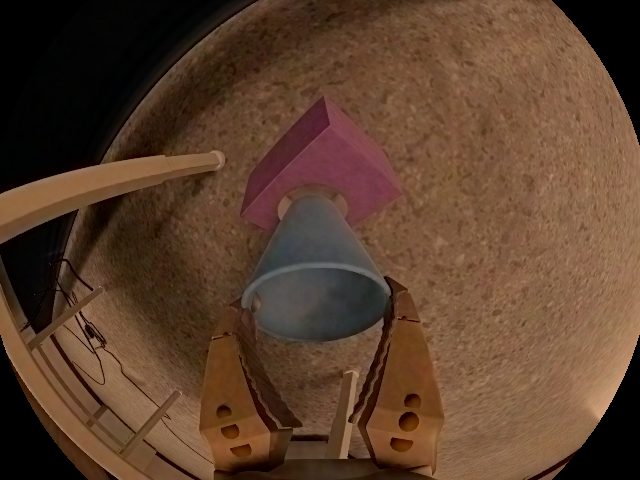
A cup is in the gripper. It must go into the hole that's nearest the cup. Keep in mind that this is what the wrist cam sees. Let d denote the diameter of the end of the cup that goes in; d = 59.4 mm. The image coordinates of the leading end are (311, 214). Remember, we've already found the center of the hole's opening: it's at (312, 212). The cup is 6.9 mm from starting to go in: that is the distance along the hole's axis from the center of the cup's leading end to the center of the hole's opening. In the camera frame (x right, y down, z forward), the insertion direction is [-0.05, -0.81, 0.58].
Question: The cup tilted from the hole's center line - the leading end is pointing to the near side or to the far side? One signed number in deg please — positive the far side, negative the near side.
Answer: 12.2
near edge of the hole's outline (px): (311, 186)
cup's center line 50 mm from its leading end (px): (313, 258)
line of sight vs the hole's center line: 47.3 degrees
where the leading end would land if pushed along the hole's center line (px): (311, 208)
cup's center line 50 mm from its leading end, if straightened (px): (314, 267)
